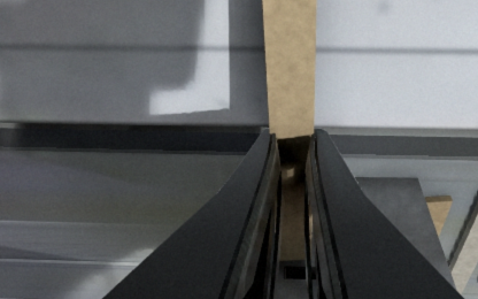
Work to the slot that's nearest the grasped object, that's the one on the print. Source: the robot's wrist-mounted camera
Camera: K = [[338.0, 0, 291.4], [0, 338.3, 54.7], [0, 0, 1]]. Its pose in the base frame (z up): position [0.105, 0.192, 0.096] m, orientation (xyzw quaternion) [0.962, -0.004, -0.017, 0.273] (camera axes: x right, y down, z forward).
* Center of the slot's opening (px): [304, 272]
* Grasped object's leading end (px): [294, 257]
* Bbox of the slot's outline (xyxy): [285, 266, 323, 279]
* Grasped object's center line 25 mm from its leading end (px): [292, 199]
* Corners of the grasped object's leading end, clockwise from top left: [277, 252], [311, 253], [311, 261], [276, 261]
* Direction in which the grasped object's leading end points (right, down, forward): [0.02, 0.93, 0.36]
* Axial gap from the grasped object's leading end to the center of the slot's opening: 2.6 mm
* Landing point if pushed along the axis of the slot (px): [294, 261]
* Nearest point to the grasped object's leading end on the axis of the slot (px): [304, 268]
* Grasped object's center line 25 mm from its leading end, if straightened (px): [292, 211]

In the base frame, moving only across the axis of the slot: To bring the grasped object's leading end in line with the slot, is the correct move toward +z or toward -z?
+z

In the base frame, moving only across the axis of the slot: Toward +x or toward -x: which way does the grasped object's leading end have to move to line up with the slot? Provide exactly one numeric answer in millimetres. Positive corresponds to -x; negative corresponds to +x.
-3.4

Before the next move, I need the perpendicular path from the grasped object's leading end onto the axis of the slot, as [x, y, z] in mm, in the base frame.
[3.4, 0.0, 3.6]

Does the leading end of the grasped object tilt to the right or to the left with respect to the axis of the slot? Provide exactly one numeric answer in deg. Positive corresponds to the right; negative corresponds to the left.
0

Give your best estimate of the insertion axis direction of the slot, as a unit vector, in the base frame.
[0.00, -1.00, 0.00]

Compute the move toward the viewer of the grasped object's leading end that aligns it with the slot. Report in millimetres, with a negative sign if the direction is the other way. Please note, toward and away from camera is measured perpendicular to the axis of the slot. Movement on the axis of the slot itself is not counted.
3.6

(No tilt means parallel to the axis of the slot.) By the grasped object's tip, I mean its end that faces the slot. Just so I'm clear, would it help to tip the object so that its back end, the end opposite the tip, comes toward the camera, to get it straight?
Yes

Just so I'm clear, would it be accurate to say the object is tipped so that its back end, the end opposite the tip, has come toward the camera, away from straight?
No

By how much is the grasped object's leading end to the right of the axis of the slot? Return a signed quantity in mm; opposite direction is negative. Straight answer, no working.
-3.3

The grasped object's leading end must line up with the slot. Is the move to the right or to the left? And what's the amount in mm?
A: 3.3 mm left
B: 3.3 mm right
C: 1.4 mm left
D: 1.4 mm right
B
